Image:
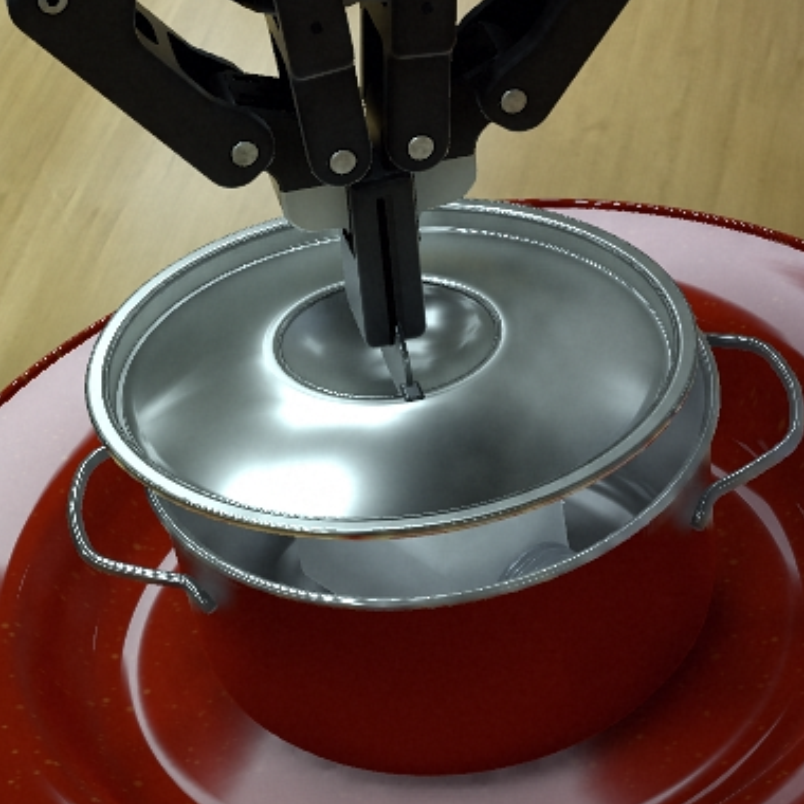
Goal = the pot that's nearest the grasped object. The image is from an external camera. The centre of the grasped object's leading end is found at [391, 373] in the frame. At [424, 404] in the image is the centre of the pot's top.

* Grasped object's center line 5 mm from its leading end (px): [389, 352]
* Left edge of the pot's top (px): [135, 454]
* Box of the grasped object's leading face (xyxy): [112, 230, 674, 542]
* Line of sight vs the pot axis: 52°
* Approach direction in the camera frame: [0.16, 0.78, 0.61]
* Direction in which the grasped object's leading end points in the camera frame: [0.10, 0.83, 0.55]
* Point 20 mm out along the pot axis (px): [411, 328]
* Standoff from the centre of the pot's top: 16.5 mm
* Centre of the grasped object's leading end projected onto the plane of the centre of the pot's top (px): [402, 436]
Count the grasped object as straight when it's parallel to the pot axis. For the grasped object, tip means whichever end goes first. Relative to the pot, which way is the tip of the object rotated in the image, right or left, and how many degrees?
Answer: Left, 4 degrees
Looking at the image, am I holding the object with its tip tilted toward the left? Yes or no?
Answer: Yes
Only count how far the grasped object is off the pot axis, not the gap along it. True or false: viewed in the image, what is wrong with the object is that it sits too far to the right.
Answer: False
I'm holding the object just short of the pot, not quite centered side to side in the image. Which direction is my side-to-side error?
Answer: Leftward.
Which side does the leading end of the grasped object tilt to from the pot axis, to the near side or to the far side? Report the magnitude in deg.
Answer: Near side, 4°
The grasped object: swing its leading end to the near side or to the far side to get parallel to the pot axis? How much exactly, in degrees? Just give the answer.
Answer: Far side, 4°
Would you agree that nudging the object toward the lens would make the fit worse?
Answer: Yes
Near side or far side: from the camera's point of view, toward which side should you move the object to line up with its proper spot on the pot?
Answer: Far side
